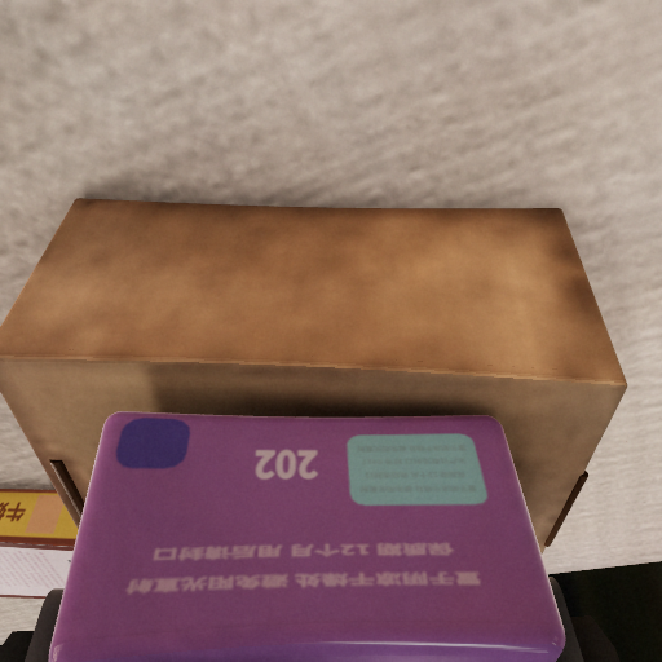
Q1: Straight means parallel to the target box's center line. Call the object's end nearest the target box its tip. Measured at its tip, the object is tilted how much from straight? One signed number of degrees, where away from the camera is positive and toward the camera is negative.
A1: +2.9°
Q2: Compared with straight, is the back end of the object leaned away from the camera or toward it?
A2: Toward the camera
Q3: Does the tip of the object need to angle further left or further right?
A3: Further right
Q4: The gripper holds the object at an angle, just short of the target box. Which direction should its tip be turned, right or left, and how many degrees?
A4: Right, 4.9 degrees
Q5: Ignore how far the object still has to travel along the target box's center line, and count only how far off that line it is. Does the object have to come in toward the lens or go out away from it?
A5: out
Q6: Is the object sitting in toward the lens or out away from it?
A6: in
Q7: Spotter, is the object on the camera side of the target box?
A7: Yes
